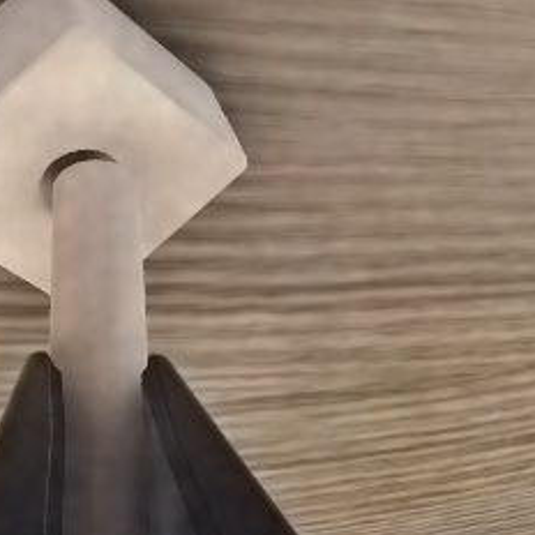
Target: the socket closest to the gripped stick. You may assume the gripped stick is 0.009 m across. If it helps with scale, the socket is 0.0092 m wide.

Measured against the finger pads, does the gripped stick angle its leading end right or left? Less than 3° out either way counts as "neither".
neither

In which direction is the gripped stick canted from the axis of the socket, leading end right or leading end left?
right

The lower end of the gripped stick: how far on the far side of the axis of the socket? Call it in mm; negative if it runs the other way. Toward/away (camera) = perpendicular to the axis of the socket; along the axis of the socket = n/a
-4

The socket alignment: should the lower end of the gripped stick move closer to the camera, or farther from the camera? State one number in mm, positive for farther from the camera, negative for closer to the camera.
4

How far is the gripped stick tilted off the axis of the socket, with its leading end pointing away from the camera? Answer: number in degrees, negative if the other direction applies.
-8

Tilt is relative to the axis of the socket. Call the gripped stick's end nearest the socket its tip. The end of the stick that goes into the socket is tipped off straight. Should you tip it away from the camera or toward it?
away
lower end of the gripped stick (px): x=95, y=186
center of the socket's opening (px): x=82, y=187
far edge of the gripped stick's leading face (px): x=105, y=213
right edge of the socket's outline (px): x=123, y=174
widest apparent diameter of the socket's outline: 85 px
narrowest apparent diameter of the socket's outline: 65 px
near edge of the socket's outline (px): x=72, y=154
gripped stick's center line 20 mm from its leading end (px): x=98, y=349
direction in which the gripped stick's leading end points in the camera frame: [-0.01, -0.68, 0.73]
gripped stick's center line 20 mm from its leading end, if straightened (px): x=139, y=321
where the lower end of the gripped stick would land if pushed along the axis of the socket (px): x=85, y=155
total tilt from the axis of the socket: 15°
